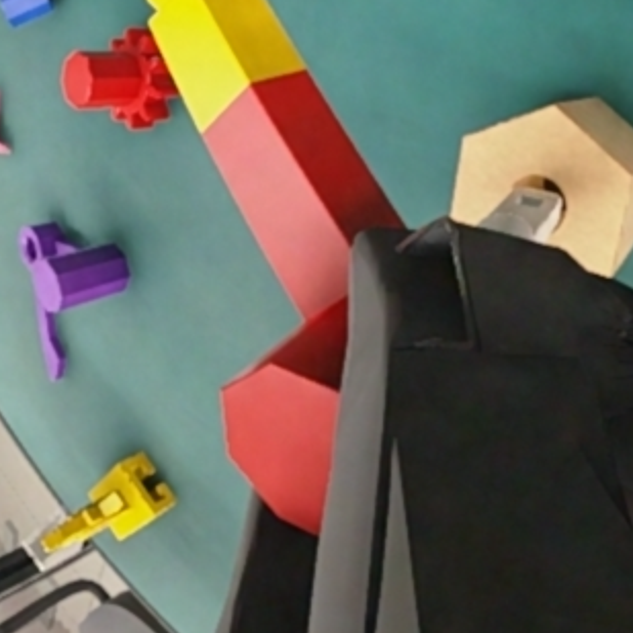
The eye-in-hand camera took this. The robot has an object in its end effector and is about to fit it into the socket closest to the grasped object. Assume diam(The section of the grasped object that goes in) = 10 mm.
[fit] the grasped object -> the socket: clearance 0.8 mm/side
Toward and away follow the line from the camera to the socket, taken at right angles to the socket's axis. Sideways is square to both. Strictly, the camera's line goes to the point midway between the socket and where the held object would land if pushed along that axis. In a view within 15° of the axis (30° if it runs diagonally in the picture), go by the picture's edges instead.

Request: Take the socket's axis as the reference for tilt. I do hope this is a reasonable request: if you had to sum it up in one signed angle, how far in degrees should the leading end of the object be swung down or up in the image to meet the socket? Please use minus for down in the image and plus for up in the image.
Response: -8°
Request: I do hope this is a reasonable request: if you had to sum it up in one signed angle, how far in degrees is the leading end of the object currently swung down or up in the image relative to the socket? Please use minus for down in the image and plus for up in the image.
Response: +8°
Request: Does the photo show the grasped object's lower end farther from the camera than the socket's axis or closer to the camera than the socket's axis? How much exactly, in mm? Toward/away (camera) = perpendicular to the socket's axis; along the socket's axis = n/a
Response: 3 mm closer
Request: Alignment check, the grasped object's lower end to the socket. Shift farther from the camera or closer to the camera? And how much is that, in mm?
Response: 3 mm farther
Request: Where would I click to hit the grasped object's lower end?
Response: (542, 196)
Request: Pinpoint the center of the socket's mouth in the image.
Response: (535, 206)
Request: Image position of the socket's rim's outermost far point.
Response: (510, 221)
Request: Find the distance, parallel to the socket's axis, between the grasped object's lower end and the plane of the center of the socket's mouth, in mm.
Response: 1 mm
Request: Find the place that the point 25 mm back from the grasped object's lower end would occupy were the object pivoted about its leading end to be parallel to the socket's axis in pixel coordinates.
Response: (490, 226)
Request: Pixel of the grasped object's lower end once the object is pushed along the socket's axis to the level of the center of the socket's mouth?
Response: (544, 195)
